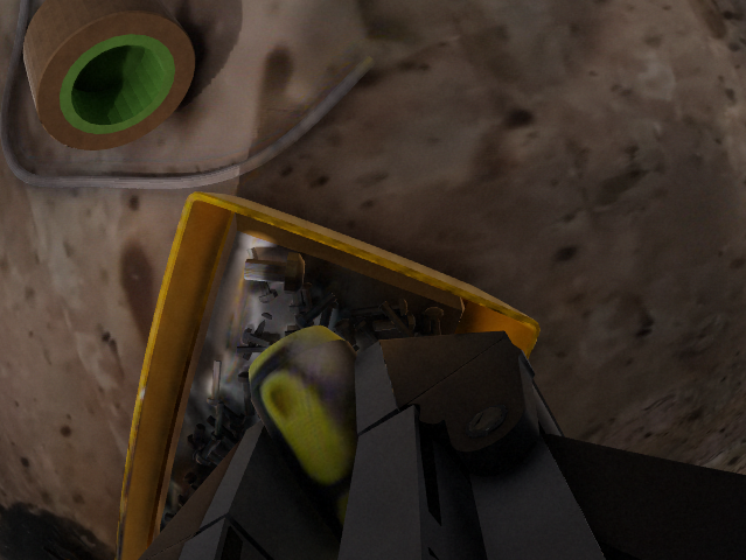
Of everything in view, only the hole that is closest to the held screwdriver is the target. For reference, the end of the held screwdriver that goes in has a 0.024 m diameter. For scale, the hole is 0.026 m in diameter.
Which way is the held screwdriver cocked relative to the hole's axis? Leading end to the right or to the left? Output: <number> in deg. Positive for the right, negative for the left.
1
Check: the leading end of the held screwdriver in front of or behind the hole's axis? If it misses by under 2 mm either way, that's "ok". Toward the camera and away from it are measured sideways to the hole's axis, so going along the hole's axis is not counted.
Behind
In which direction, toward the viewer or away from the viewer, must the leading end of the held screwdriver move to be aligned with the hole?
Toward
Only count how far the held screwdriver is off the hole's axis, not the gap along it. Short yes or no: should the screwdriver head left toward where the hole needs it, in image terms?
Yes
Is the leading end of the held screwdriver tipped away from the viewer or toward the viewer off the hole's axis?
Away
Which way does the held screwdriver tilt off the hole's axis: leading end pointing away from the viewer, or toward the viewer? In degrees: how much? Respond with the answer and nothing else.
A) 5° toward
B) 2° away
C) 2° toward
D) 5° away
D
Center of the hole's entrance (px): (118, 86)
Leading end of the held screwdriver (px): (285, 346)
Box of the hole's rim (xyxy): [71, 44, 164, 125]
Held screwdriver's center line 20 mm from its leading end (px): (334, 427)
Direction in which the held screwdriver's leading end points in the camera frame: [-0.53, -0.80, 0.28]
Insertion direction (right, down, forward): [-0.55, -0.82, 0.18]
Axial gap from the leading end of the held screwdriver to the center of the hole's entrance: 80 mm
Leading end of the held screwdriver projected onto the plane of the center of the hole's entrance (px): (146, 110)
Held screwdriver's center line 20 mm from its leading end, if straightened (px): (336, 426)
